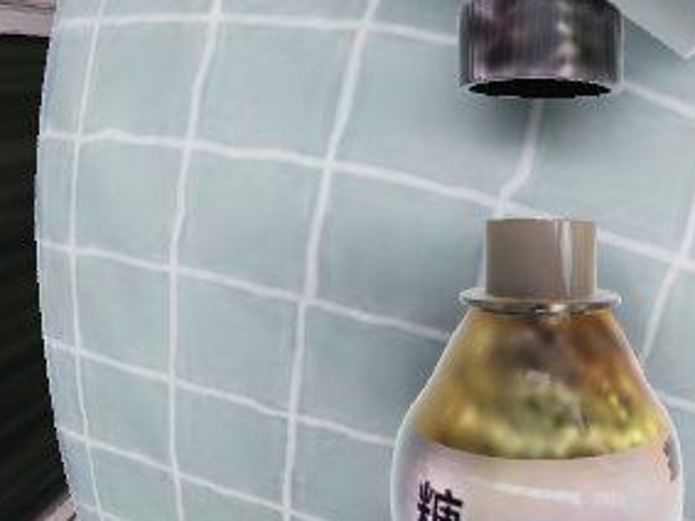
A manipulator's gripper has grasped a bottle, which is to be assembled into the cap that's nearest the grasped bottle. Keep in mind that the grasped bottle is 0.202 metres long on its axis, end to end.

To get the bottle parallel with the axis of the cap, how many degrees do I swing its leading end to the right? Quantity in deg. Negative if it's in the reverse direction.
0
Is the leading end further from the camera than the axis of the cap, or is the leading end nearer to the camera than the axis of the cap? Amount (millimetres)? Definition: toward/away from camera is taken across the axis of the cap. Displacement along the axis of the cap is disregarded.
Can't tell exactly from this view: somewhere between 7.0 mm nearer and 9.0 mm further. I'd look again from closer, or from another side.
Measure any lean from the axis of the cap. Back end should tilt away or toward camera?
away
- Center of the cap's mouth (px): (539, 88)
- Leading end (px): (540, 219)
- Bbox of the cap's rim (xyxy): [468, 78, 610, 96]
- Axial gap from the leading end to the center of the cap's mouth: 26.6 mm
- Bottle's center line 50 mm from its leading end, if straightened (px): (538, 444)
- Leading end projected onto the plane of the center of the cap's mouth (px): (541, 86)
